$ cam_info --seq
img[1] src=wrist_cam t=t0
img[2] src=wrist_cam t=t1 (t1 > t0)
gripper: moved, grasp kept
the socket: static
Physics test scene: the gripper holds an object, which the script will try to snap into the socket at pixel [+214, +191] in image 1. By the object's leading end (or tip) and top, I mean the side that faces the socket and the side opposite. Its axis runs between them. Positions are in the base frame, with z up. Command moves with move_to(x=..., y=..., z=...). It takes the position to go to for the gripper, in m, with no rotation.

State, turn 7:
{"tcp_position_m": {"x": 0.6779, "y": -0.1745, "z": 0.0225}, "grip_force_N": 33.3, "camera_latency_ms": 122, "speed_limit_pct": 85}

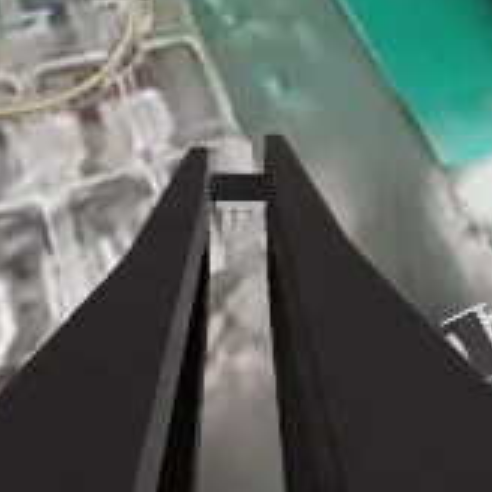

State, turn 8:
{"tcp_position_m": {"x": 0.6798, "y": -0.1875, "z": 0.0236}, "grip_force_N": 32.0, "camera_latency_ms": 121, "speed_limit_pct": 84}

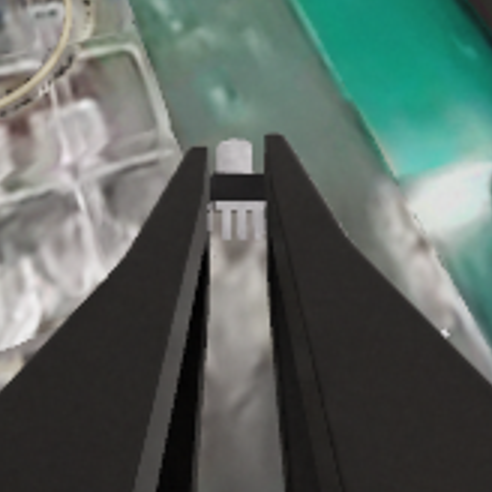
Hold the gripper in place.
move_to(x=0.6798, y=-0.1875, z=0.0236)
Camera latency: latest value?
121 ms
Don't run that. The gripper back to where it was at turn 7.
move_to(x=0.6779, y=-0.1745, z=0.0225)
